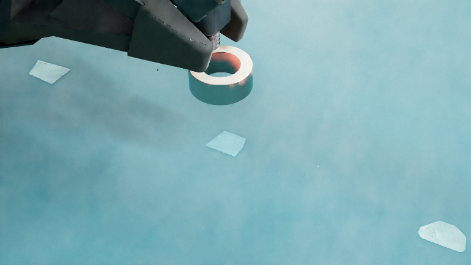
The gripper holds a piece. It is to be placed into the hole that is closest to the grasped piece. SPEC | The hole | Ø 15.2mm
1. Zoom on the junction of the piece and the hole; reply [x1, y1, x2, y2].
[170, 0, 280, 110]
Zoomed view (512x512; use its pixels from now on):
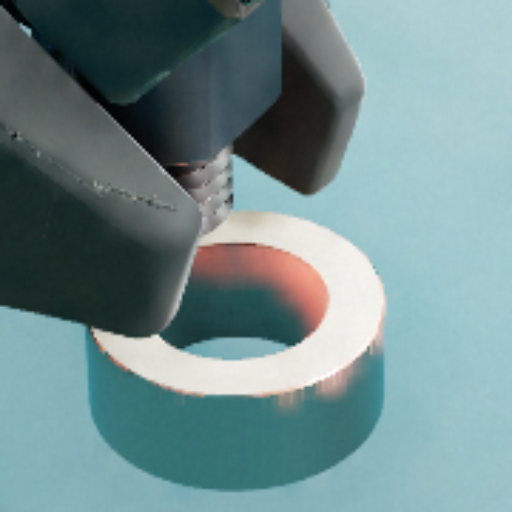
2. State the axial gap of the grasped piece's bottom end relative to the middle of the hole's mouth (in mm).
5.3 mm
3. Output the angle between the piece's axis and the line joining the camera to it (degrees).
53.1°
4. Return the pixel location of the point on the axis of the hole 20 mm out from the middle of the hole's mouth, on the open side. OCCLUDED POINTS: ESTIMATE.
(229, 101)
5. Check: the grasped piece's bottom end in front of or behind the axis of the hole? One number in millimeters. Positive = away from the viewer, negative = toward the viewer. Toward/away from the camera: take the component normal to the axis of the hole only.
5.3
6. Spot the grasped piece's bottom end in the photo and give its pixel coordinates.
(166, 212)
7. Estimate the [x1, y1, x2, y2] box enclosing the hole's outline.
[142, 244, 327, 358]
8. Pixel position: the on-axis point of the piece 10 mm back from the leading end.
(163, 113)
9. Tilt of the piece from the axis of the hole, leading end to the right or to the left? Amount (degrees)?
Left, 0.4°
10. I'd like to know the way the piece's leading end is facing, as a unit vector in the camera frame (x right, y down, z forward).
[0.00, 0.74, 0.67]
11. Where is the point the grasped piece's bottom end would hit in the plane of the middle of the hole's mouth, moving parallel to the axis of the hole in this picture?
(168, 263)
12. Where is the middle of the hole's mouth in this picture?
(234, 300)
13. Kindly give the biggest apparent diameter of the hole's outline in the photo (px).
185 px
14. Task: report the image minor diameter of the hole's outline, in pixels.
114 px
